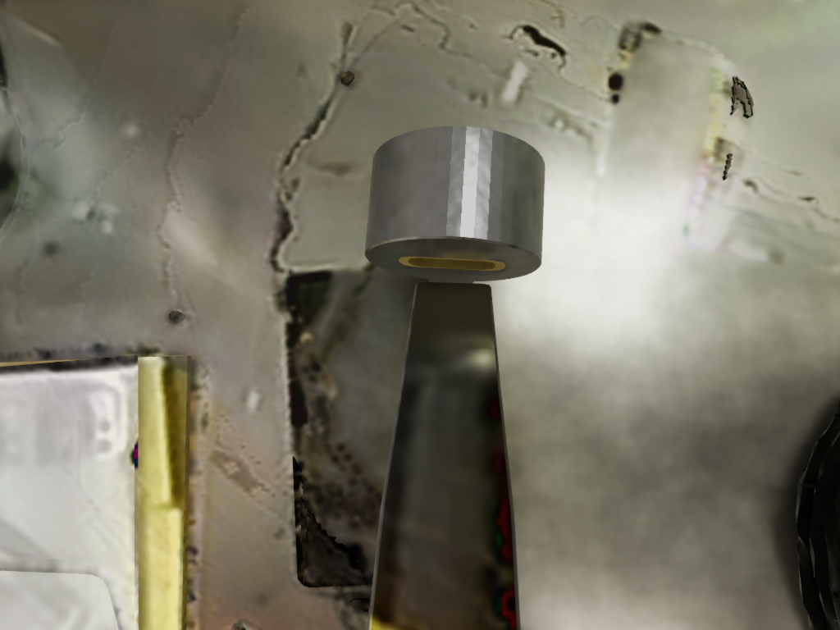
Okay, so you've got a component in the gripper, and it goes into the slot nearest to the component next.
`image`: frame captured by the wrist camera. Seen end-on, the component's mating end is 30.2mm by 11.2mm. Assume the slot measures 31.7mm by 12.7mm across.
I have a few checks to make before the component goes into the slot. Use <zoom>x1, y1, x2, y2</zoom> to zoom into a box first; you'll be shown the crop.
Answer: <zoom>160, 170, 620, 630</zoom>
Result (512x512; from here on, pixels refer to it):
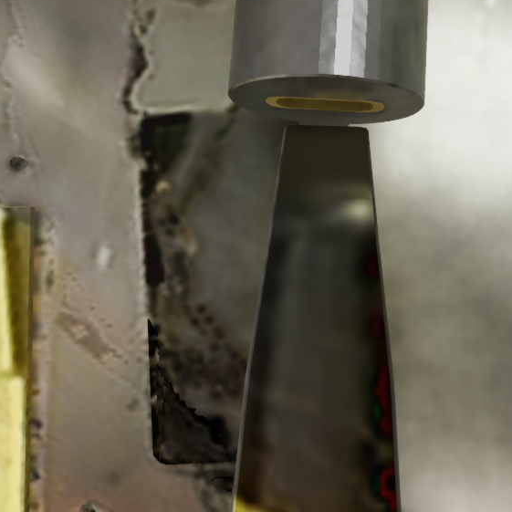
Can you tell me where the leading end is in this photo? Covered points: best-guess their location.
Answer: (326, 131)
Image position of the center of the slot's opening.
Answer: (324, 104)
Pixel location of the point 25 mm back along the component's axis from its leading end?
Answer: (324, 205)
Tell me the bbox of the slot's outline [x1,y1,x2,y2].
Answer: [275, 97, 374, 111]
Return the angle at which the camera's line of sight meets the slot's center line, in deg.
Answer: 76°
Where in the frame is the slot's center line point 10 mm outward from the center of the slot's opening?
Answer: (322, 134)
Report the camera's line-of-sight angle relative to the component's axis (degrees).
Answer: 71°
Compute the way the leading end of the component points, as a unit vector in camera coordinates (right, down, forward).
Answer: [0.05, -0.96, 0.27]
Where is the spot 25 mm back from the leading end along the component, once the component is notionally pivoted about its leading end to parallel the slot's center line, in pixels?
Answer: (321, 206)
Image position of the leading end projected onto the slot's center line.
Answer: (323, 128)
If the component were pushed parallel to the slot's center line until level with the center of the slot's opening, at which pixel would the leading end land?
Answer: (327, 107)
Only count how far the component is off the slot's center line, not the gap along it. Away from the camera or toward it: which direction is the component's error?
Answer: Away from the camera.
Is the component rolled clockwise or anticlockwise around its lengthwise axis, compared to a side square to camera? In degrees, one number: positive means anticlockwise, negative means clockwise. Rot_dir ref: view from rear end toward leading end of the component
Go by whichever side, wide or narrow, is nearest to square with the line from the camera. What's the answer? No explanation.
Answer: -1
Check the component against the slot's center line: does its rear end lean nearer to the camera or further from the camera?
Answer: Nearer
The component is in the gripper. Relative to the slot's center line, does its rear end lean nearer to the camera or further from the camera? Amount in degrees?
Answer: Nearer, 9°
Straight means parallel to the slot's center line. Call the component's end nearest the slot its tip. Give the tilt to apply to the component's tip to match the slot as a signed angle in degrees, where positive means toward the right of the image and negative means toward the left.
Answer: +2°
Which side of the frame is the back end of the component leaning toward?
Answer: Right
